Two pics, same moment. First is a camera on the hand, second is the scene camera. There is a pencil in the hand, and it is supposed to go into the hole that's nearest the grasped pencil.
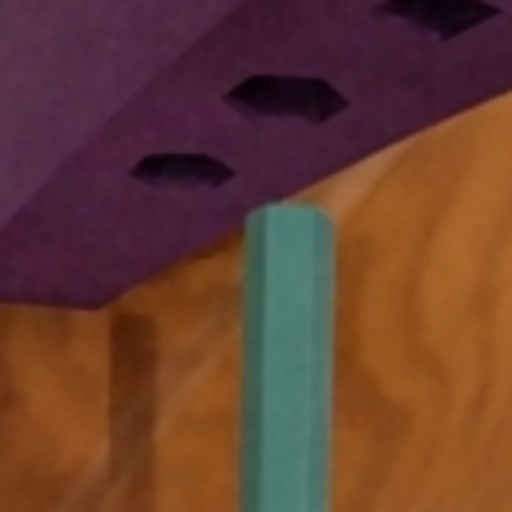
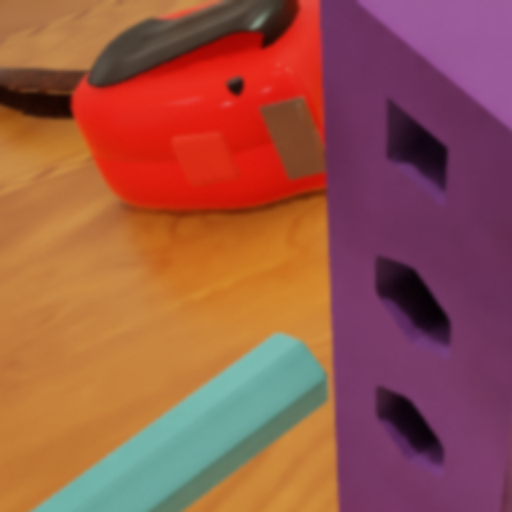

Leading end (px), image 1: (290, 214)
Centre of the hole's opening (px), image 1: (286, 100)
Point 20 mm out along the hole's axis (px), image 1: (279, 268)
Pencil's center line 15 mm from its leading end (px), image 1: (286, 353)
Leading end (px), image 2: (305, 364)
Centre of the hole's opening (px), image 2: (412, 306)
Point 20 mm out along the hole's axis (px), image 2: (268, 406)
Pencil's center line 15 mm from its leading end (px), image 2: (193, 448)
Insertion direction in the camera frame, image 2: [0.72, -0.56, 0.41]
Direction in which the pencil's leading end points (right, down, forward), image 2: [0.70, -0.59, 0.40]
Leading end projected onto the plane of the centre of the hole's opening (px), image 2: (410, 292)
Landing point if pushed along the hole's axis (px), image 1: (294, 92)
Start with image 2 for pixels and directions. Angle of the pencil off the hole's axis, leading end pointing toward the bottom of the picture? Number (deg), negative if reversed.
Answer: -1.9
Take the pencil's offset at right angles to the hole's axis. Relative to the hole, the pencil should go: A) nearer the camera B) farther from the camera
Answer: B
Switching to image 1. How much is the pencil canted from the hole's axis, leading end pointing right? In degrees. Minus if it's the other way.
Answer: -0.6
